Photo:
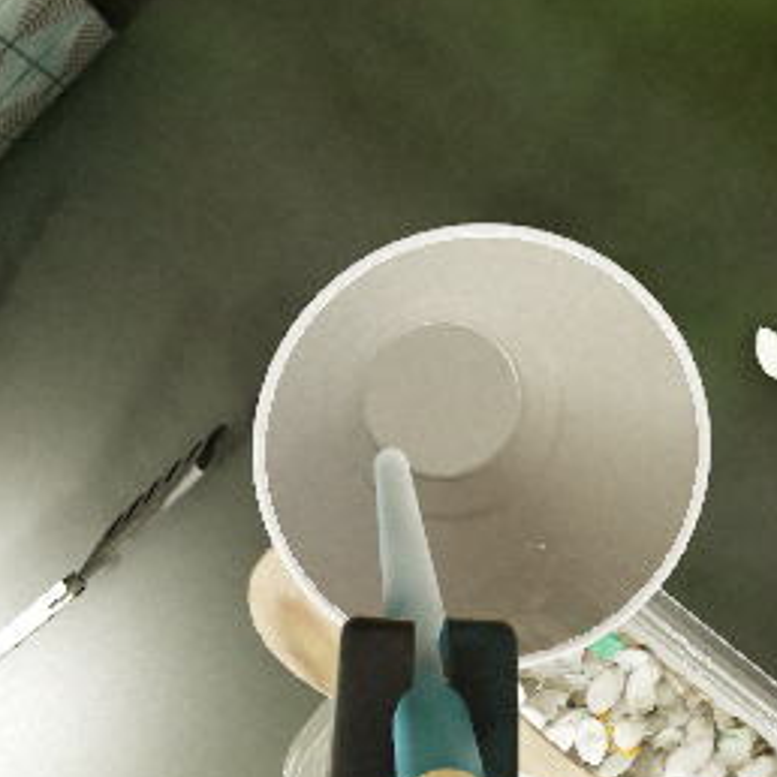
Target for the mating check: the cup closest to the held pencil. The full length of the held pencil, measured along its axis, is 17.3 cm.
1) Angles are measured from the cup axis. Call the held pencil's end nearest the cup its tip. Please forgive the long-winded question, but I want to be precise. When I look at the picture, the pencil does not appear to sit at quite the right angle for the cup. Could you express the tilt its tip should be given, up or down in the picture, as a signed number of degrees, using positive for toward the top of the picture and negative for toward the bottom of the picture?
-2.5°
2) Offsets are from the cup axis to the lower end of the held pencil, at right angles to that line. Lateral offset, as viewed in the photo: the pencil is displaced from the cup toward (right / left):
Left
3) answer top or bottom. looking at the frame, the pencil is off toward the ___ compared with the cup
bottom
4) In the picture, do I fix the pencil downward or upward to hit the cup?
Fix it upward in the picture.
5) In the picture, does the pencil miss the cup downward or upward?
It misses downward in the picture.
